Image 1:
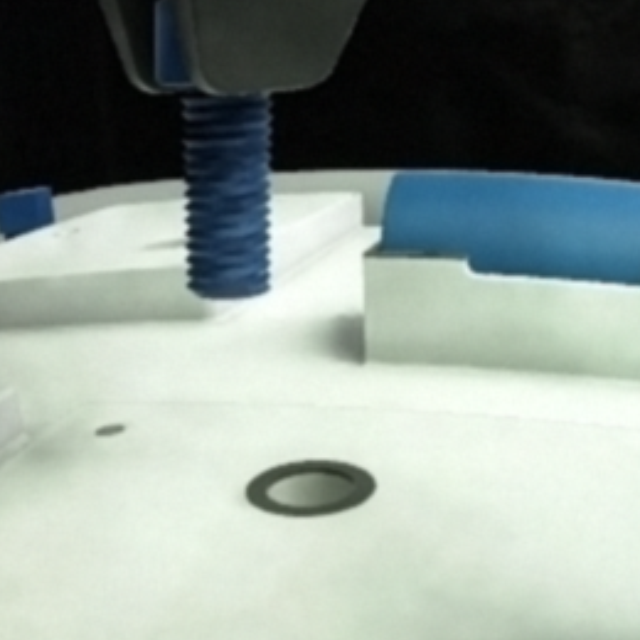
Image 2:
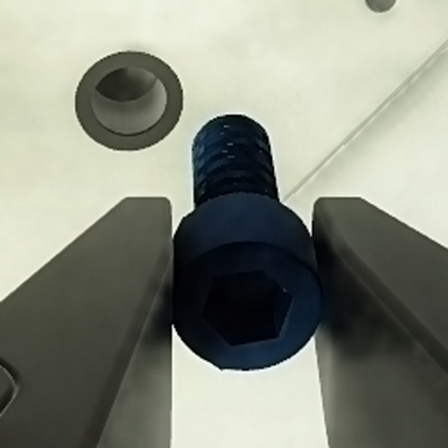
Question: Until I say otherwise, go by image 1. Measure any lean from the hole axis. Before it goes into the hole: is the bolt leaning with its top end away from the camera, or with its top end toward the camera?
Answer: toward
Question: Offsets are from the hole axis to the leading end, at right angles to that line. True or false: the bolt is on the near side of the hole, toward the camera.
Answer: False
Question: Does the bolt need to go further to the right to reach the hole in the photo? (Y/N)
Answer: Y
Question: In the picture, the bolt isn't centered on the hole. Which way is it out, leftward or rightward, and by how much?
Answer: Leftward, 7 mm
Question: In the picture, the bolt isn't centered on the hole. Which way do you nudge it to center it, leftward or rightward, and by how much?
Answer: Rightward, 7 mm
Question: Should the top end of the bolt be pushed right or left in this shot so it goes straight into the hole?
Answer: Left.
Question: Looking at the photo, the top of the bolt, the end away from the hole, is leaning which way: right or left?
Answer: right
